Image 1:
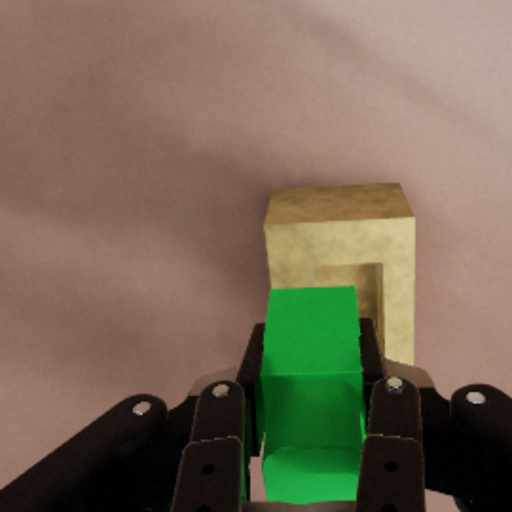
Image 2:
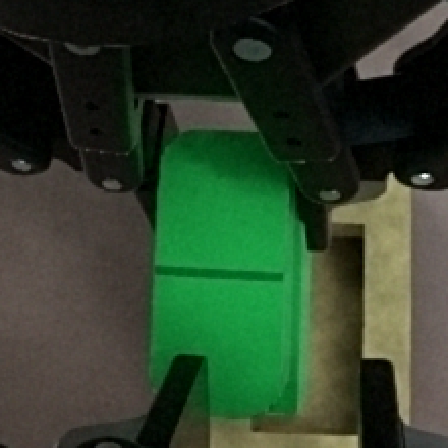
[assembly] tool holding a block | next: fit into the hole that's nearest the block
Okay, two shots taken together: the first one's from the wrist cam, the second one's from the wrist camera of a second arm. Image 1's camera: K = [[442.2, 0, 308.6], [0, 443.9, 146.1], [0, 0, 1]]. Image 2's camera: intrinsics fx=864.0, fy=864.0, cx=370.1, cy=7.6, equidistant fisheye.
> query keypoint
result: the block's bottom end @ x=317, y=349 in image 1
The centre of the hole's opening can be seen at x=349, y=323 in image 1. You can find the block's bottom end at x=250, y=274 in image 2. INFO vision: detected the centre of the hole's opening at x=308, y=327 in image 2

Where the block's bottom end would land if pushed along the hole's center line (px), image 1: x=317, y=302
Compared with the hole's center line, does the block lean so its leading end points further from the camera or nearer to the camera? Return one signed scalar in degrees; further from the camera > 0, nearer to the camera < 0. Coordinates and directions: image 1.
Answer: -5.4
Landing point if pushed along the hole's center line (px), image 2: x=261, y=283
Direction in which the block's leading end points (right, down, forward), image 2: [-0.02, 0.30, 0.95]
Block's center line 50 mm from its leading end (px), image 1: x=317, y=490
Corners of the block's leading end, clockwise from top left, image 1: x=269, y=288, x=355, y=284, x=358, y=402, x=284, y=404
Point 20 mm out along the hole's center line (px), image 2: x=305, y=325
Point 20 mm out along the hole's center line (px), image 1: x=352, y=356
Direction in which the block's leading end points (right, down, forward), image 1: [0.02, -0.40, 0.91]
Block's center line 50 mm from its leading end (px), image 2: x=222, y=274
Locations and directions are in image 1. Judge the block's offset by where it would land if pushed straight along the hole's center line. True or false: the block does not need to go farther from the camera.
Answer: False
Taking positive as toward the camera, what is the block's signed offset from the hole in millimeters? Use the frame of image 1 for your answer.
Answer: +12.5 mm
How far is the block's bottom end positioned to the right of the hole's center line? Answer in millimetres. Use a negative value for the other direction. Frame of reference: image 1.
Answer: -14.4
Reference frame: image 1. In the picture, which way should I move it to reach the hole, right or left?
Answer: right
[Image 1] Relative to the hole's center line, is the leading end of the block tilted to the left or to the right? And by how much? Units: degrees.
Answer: 0.0°
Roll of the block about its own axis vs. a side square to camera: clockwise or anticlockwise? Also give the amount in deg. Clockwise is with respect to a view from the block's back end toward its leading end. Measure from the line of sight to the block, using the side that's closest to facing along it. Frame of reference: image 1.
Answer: Anticlockwise, 3.1°
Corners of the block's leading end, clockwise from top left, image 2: x=198, y=155, x=313, y=160, x=307, y=394, x=188, y=387
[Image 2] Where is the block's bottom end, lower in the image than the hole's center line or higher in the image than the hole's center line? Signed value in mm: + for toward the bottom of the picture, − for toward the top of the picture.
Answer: -12.8
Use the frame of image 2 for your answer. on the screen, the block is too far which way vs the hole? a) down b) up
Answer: b
